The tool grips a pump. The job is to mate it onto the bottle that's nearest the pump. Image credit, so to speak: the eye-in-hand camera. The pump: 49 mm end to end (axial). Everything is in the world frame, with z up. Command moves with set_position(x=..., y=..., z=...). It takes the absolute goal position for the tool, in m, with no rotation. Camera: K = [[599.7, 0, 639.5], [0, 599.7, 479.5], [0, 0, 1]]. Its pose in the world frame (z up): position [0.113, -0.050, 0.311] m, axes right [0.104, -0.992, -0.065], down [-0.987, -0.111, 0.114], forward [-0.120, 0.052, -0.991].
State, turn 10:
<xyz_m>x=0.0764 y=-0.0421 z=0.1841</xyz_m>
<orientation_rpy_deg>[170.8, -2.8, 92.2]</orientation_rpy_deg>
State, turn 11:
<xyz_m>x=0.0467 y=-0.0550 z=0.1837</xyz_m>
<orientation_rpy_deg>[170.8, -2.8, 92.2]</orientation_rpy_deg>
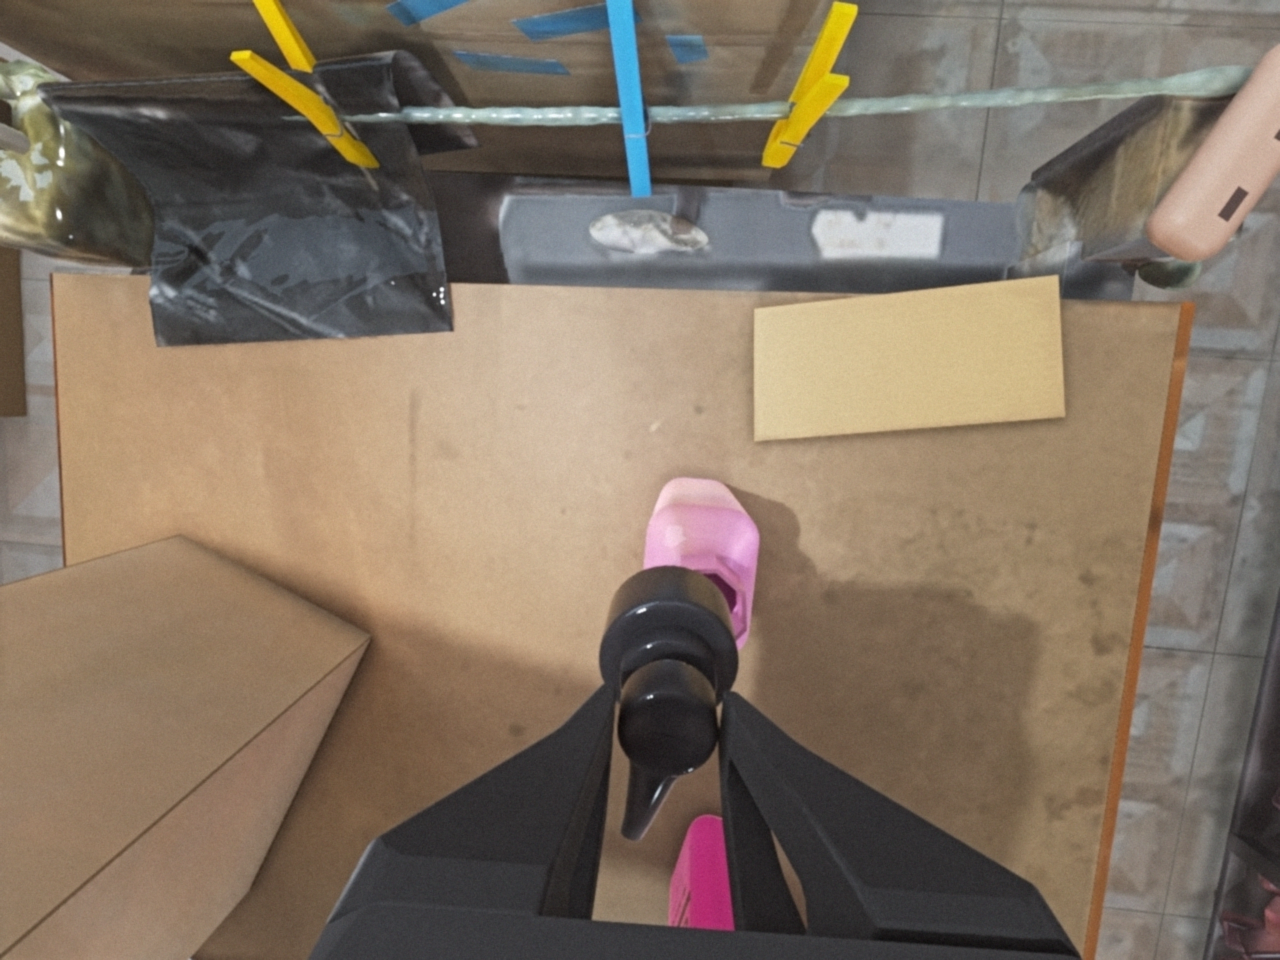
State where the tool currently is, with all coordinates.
x=0.0467 y=-0.0550 z=0.1837
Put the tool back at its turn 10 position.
set_position(x=0.0764, y=-0.0421, z=0.1841)
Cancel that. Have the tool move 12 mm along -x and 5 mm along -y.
set_position(x=0.0347, y=-0.0600, z=0.1837)
